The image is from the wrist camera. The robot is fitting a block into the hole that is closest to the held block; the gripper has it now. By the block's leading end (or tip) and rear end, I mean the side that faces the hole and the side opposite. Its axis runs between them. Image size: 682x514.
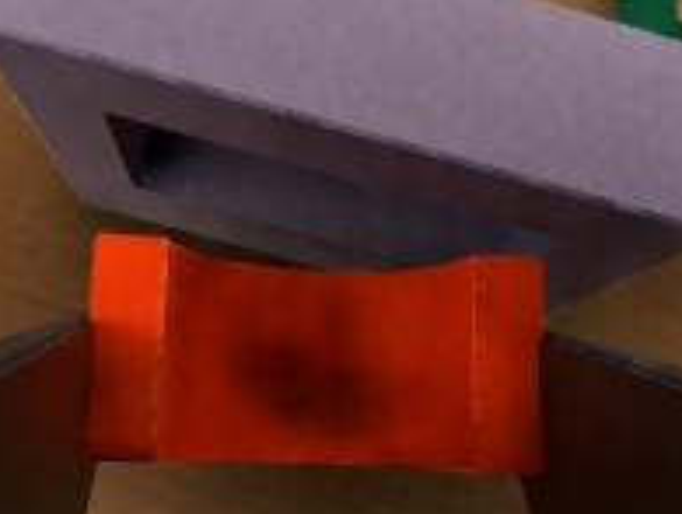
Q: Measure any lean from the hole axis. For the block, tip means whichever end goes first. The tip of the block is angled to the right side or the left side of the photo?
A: It is angled to the left side.
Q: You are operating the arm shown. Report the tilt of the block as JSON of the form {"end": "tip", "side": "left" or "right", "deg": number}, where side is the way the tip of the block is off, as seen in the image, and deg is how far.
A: {"end": "tip", "side": "left", "deg": 12}
